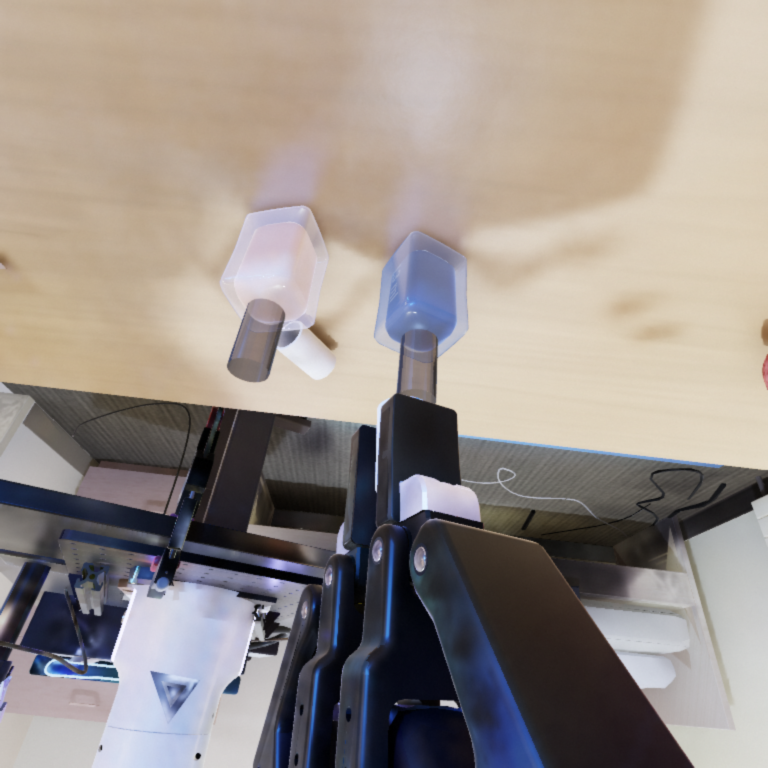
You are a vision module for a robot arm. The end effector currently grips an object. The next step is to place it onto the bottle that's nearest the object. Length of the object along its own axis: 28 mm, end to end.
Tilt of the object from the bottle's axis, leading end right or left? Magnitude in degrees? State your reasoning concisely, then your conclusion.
Leading end at (404, 410)
10 mm back along its center line: (403, 437)
If it were straight, that would be at (402, 437)
The difference has a component of 1.9 px right
At about 3.24 px/mm, that's 1.9 / 3.24 = 0.6 mm
Its rear end leans asin(0.6 / 10) = 3° that way, so its leading end points left
Final answer: left, 3°
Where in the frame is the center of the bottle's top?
(416, 400)
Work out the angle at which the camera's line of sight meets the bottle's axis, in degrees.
57°
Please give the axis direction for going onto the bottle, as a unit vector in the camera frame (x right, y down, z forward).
[0.09, -0.82, 0.56]
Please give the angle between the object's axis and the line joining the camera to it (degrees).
59°
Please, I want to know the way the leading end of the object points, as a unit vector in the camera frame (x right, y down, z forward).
[0.03, -0.82, 0.57]
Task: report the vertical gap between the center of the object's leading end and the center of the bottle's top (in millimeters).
3.8 mm
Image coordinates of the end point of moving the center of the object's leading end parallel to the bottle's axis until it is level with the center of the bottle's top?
(404, 400)
